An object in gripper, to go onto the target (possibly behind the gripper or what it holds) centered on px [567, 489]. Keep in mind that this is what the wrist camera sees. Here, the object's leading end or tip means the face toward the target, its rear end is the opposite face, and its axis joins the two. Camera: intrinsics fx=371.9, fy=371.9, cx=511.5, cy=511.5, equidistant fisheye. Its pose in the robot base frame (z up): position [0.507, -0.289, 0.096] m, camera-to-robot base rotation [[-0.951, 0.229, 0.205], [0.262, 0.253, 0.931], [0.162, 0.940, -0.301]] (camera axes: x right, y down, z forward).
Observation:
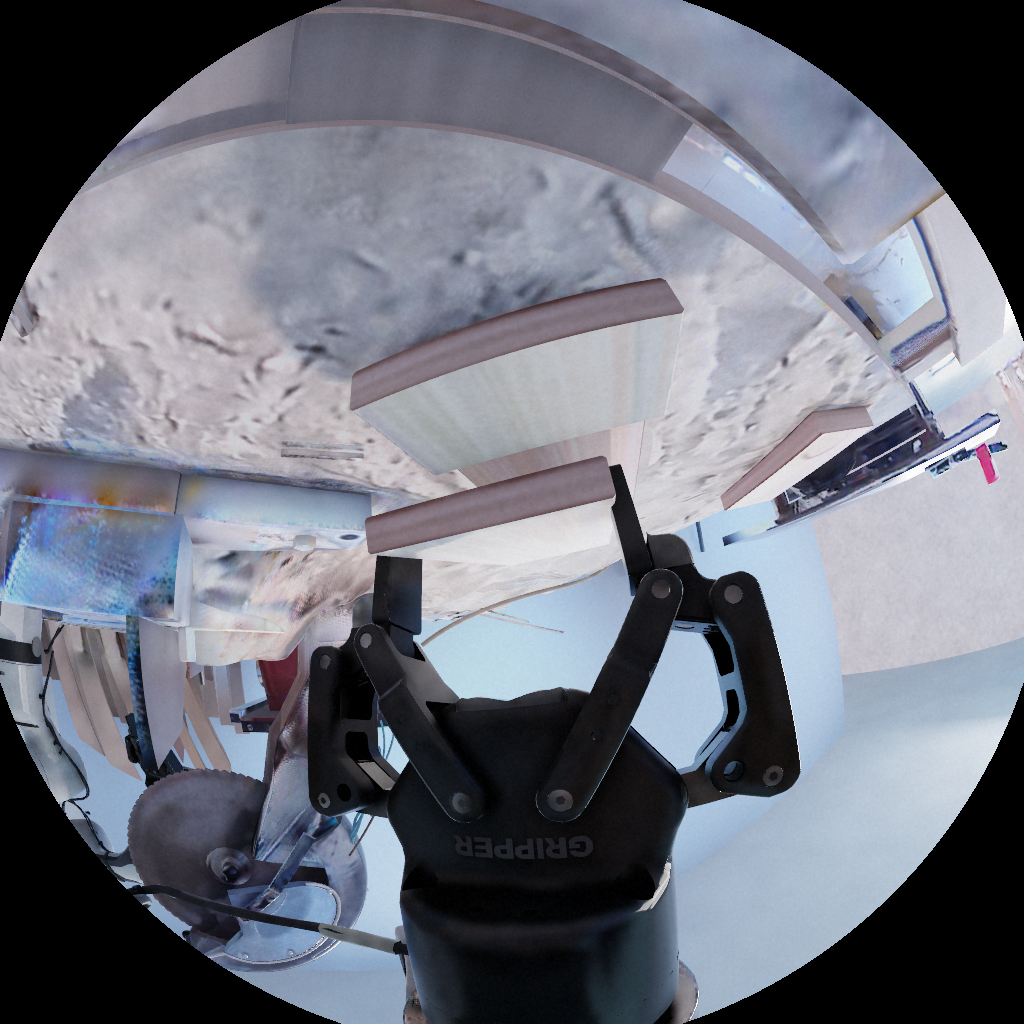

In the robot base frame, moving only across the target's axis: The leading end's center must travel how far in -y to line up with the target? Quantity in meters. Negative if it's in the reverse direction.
0.0007
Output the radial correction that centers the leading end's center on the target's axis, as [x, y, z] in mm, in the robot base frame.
[-20.9, -0.7, 0.0]
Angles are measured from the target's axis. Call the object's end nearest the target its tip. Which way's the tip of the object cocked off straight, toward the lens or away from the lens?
Toward
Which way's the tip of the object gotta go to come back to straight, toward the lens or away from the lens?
Away
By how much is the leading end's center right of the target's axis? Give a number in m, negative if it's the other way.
-0.0208
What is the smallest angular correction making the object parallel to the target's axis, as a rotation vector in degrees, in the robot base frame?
[6, 0, 0]
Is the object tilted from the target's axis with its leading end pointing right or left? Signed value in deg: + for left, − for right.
1
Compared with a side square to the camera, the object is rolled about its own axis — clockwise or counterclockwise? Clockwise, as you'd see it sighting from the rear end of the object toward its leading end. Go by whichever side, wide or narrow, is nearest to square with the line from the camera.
Counterclockwise
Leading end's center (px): [533, 525]
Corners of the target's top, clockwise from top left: [419, 437], [652, 373], [632, 513], [531, 537]
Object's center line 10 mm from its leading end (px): [537, 544]
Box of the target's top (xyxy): [419, 373, 652, 537]
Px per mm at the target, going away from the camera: 0.7
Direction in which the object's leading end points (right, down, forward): [-0.19, -0.96, 0.20]
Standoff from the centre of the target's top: 0.0144 m
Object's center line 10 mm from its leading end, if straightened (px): [536, 544]
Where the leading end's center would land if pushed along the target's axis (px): [528, 499]
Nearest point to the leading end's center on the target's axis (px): [573, 515]
